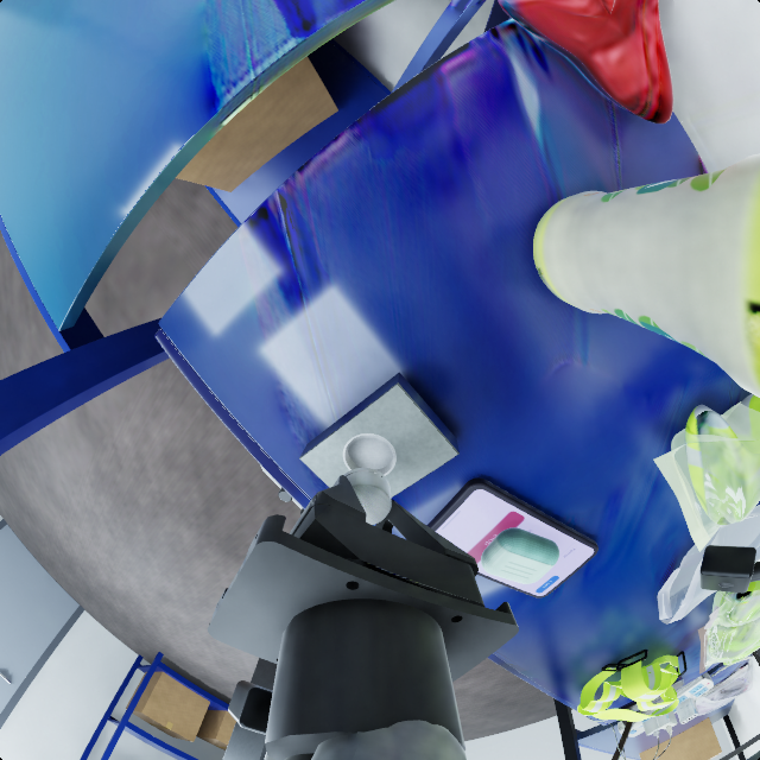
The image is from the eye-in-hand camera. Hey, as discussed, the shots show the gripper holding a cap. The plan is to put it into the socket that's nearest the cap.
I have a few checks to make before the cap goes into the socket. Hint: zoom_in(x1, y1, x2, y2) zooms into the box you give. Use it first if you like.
zoom_in(320, 430, 440, 550)
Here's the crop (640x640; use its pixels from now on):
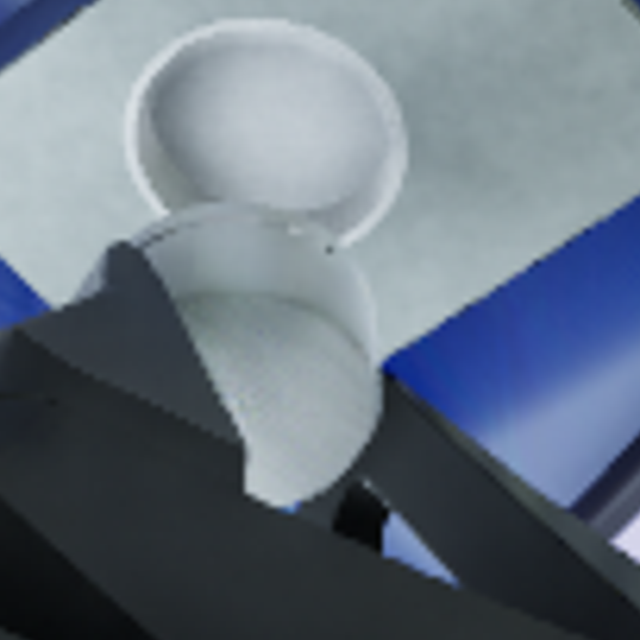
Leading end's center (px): (235, 319)
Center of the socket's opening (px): (263, 145)
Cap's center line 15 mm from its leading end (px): (234, 403)
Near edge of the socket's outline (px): (288, 32)
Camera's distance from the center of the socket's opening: 23.6 cm
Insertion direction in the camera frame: [0.09, -0.33, 0.94]
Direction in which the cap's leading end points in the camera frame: [-0.03, -0.32, 0.95]
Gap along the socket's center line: 26 mm
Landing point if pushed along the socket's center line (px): (262, 194)
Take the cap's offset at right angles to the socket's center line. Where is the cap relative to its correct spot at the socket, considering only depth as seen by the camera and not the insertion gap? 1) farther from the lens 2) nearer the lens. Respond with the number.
1
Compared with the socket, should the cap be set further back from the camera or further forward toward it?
Further forward
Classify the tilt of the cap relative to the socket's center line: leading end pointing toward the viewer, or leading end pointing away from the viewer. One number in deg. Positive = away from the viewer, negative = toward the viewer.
2.1
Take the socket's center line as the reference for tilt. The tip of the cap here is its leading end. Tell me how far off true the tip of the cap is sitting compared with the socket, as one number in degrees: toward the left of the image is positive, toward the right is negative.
6.6°
